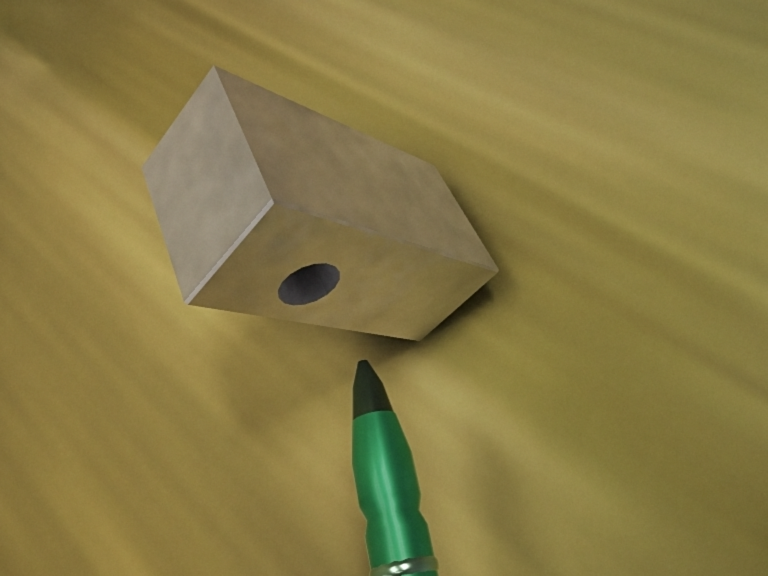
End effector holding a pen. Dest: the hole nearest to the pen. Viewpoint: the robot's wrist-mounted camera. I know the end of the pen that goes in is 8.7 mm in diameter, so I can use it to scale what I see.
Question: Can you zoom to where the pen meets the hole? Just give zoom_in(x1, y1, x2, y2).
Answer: zoom_in(130, 116, 590, 576)
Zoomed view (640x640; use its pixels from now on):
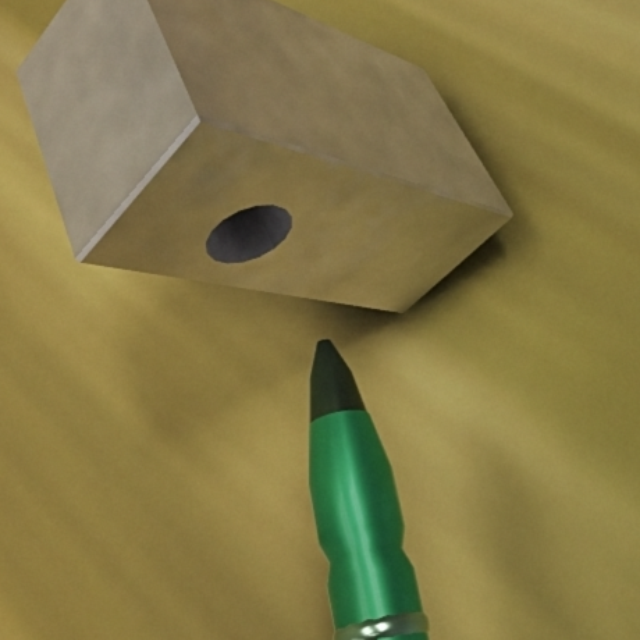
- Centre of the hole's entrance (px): [249, 235]
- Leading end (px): [323, 342]
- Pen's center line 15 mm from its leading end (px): [350, 477]
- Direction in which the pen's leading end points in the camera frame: [-0.20, -0.87, 0.45]
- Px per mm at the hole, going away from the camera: 4.8
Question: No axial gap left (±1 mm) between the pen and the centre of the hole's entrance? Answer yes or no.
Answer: No
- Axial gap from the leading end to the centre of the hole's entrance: 15.3 mm
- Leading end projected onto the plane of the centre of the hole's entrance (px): [274, 233]
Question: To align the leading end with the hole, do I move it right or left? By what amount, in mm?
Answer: 2.7 mm left
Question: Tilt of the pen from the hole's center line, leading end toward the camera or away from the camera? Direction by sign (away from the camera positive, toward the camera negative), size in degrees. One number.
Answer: -4
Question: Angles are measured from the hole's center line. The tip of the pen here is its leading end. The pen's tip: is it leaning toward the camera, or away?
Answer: toward
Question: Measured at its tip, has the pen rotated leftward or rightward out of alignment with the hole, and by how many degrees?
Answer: Rightward, 12°
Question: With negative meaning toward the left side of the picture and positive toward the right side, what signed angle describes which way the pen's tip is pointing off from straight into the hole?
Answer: +12°
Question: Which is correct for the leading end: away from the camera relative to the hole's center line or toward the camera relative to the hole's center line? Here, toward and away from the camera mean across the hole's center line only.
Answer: Away
